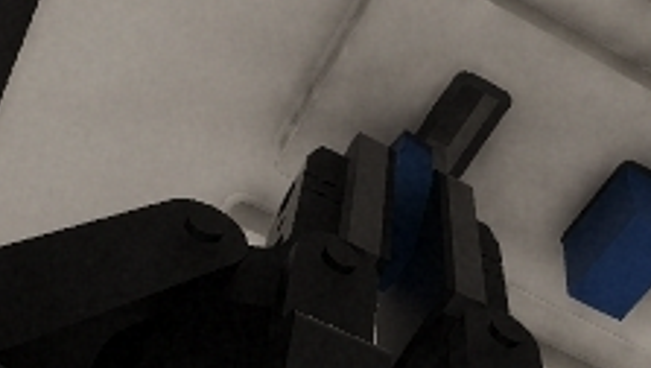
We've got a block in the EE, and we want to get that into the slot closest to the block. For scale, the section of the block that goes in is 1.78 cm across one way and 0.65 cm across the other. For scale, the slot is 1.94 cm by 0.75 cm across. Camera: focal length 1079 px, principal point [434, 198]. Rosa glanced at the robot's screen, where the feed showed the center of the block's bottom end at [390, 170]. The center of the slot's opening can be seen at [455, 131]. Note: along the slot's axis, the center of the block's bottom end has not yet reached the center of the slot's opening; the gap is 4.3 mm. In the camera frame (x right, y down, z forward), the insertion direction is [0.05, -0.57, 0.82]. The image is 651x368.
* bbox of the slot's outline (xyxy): [411, 81, 500, 178]
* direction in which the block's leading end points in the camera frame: [0.03, -0.58, 0.81]
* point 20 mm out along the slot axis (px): [451, 193]
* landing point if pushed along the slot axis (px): [391, 157]
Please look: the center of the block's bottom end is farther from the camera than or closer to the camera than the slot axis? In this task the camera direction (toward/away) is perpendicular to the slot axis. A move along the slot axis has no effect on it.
farther
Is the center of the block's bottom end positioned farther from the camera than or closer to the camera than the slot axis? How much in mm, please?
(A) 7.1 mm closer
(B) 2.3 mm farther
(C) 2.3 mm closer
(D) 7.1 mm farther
D
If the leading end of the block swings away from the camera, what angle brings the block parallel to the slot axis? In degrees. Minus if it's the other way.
1
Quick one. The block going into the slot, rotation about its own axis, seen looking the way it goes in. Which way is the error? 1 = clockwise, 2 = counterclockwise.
1
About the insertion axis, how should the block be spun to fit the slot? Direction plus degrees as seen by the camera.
CCW 8°
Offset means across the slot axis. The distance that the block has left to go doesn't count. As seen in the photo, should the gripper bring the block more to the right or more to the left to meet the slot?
It should bring it more to the right.
